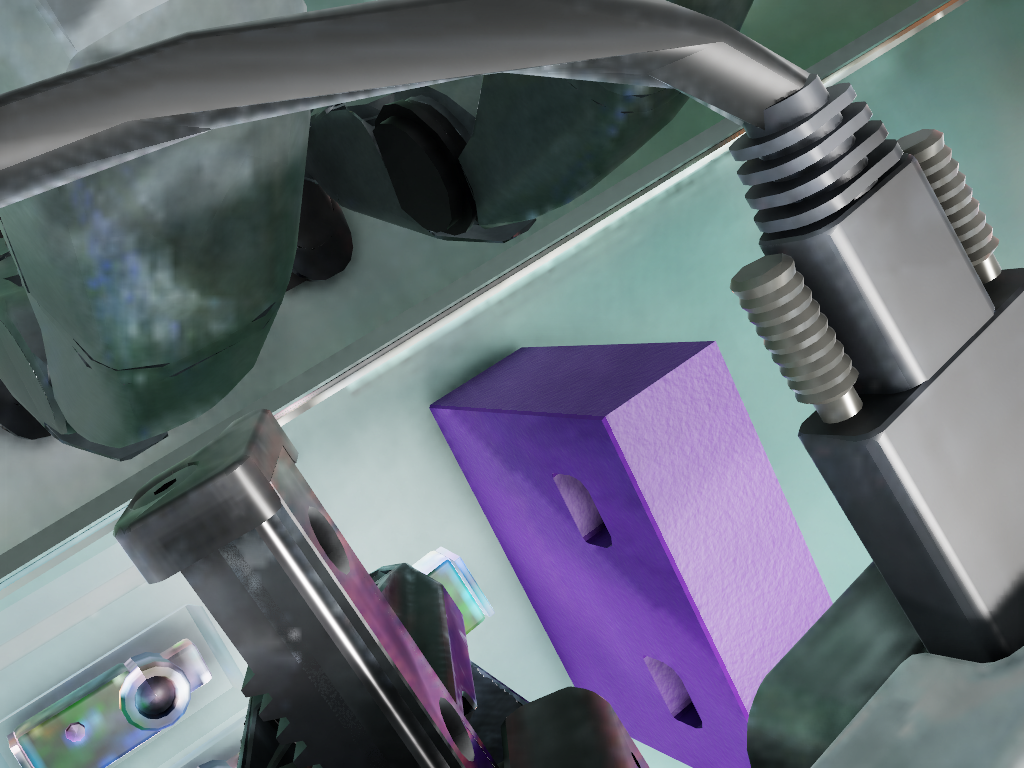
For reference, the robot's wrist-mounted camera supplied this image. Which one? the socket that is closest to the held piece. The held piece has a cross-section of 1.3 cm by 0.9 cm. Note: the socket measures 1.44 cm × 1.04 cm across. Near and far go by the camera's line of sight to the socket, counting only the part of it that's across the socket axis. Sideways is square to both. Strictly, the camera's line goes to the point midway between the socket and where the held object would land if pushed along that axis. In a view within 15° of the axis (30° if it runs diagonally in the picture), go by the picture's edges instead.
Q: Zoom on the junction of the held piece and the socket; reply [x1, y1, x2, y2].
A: [410, 380, 650, 620]
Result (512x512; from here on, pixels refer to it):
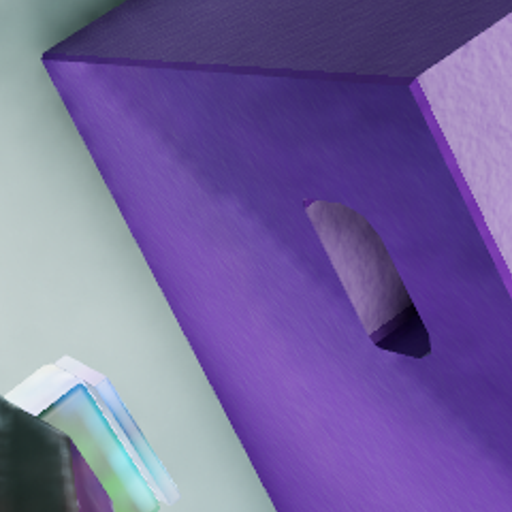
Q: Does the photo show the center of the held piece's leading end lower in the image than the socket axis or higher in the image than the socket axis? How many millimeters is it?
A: higher, 2.0 mm
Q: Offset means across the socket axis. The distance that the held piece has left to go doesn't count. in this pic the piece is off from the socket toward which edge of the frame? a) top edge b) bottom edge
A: a
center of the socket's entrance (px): [370, 279]
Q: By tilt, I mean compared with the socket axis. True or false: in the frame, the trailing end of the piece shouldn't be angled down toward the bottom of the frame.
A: True
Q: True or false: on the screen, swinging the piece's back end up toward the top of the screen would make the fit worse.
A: False
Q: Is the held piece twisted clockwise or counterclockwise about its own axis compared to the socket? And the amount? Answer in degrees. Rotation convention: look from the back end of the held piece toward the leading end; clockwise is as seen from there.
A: clockwise, 2.6°
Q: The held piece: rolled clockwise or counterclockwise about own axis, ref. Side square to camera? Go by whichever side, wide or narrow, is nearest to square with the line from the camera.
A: clockwise
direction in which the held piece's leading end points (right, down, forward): [0.76, -0.56, 0.32]
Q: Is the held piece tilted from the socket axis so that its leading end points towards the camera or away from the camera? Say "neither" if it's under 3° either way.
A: towards
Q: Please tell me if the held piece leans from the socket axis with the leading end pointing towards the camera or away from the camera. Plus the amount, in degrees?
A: towards, 5.4°
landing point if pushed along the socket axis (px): [358, 257]
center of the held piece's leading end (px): [124, 424]
